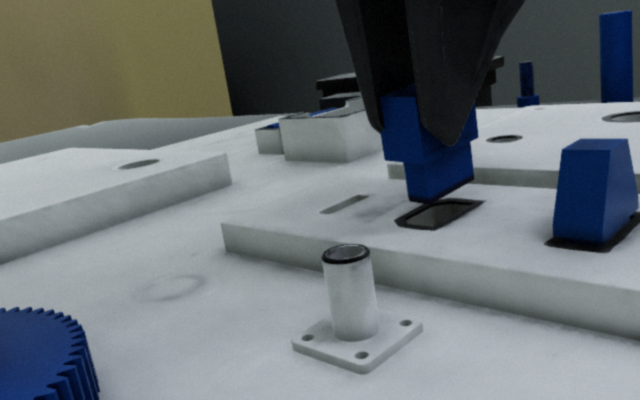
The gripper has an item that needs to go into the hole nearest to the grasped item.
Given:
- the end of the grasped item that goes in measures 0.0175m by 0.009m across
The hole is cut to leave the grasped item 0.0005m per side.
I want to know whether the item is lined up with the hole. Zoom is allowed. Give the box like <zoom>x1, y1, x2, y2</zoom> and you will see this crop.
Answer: <zoom>360, 100, 530, 270</zoom>
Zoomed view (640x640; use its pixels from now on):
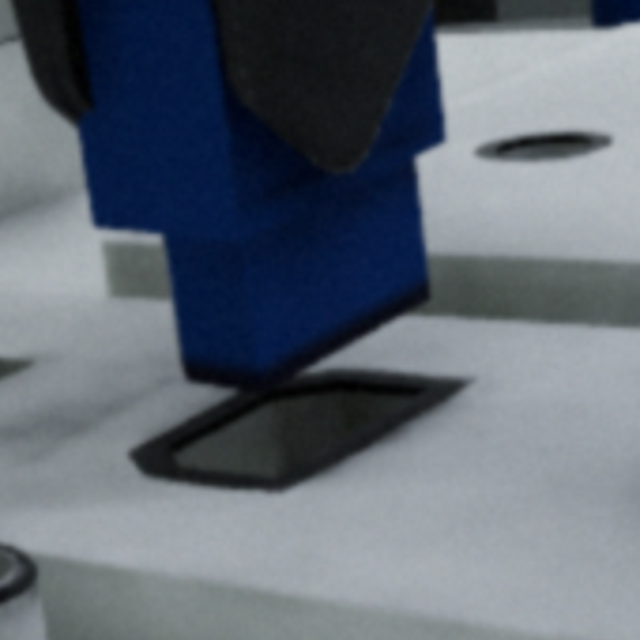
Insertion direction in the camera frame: [0.15, 0.96, 0.25]
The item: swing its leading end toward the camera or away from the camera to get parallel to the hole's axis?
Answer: Toward
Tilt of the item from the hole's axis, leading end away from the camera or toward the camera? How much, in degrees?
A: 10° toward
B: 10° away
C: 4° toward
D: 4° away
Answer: D
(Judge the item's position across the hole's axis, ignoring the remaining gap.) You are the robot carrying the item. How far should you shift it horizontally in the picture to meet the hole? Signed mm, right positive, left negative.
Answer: -1 mm
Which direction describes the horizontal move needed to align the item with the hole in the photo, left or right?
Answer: Left
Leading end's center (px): (291, 336)
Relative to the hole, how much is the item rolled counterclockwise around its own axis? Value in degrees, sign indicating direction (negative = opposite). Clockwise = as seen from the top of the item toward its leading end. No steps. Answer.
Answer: -5
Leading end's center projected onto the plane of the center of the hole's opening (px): (299, 414)
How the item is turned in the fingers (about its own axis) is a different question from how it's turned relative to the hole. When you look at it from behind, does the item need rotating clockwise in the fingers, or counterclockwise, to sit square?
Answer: counterclockwise
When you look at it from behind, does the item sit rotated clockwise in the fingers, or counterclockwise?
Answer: clockwise
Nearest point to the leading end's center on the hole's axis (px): (278, 345)
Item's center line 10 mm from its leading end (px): (272, 185)
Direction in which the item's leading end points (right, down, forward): [0.18, 0.93, 0.32]
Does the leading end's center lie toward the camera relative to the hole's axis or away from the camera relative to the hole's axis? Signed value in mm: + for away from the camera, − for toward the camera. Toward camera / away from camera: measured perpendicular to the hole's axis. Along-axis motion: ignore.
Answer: 2
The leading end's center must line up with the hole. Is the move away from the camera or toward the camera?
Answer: Toward
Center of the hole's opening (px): (286, 423)
